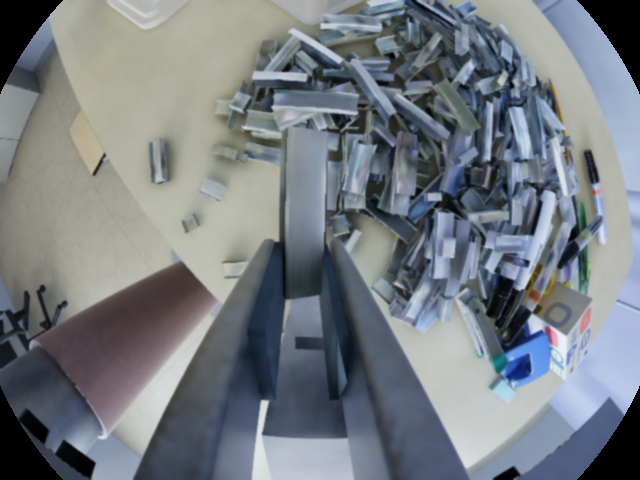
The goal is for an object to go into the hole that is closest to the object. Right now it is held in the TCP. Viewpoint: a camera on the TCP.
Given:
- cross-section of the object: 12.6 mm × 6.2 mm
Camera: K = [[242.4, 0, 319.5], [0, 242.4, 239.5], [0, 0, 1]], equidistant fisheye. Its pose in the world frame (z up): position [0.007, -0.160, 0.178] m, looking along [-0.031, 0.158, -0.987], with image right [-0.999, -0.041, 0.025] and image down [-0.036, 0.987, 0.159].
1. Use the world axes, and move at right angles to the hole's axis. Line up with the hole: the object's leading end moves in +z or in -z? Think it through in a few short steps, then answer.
Move right ≈ 4.7 mm, along [-1.00, 0.00, 0.00]
Move away from the camera ≈ 1.5 mm, along [0.00, 0.00, -1.00]
z: 4.7 × 0.0 + 1.5 × -1.0 = -1.5 mm
=> -z
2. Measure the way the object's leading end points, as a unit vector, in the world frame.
[-0.02, 1.00, 0.00]
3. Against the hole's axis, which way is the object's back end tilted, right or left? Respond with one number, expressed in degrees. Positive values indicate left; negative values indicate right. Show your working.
Leading end at (302, 293)
30 mm back along its center line: (303, 194)
If it were straight, that would be at (305, 194)
The difference has a component of 1.7 px left
At about 3.48 px/mm, that's 1.7 / 3.48 = 0.5 mm
Its back end leans asin(0.5 / 30) = 1° that way, so its leading end points right
=> +1
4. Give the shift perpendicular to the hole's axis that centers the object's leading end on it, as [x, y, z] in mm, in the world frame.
[-4.7, 0.0, -1.5]
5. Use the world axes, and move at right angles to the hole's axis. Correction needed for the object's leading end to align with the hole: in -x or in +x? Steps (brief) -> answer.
Move right ≈ 4.7 mm, along [-1.00, 0.00, 0.00]
Move away from the camera ≈ 1.5 mm, along [0.00, 0.00, -1.00]
x: 4.7 × -1.0 + 1.5 × 0.0 = -4.7 mm
=> -x
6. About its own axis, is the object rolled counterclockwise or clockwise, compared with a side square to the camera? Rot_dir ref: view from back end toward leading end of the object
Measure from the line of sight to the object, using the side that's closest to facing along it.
counterclockwise
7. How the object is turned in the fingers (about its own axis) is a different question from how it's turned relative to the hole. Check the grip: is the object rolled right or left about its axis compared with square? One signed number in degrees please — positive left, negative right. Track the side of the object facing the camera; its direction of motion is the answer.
-23
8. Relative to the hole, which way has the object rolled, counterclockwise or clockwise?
counterclockwise
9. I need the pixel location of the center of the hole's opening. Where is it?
(315, 343)
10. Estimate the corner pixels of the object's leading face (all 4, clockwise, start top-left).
(279, 292), (316, 287), (325, 294), (286, 300)
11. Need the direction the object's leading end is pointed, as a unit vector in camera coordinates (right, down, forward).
[-0.02, 0.99, 0.15]
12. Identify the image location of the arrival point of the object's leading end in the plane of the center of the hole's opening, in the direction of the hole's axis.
(301, 345)
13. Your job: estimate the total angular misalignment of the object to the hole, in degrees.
1
